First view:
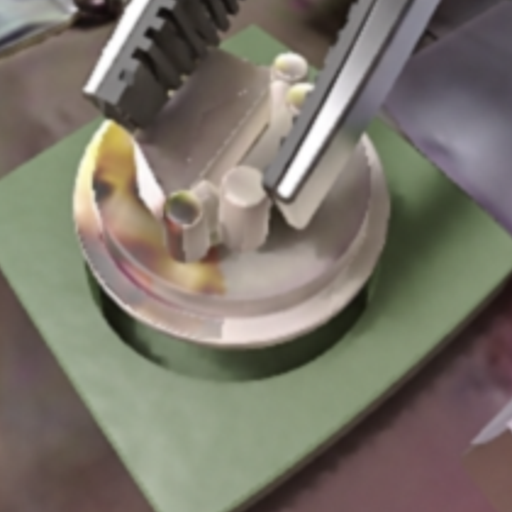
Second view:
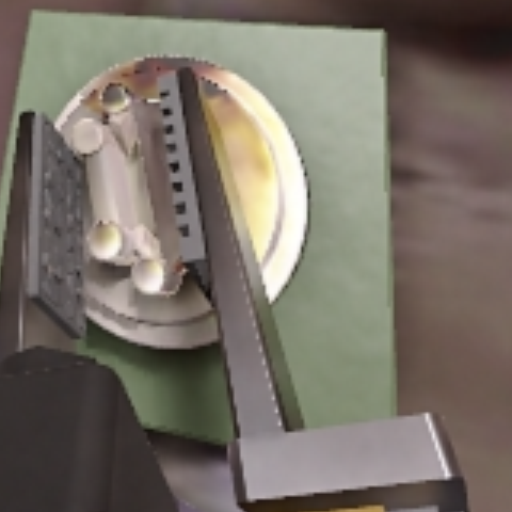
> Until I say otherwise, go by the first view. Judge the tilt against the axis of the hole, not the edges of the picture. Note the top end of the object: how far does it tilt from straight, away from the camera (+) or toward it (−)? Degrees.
-4°
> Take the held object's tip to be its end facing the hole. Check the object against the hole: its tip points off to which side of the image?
Left
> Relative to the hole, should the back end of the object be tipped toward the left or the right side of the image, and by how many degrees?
Toward the left side, 3 degrees
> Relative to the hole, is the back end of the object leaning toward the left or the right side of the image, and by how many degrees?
Toward the right side, 3 degrees
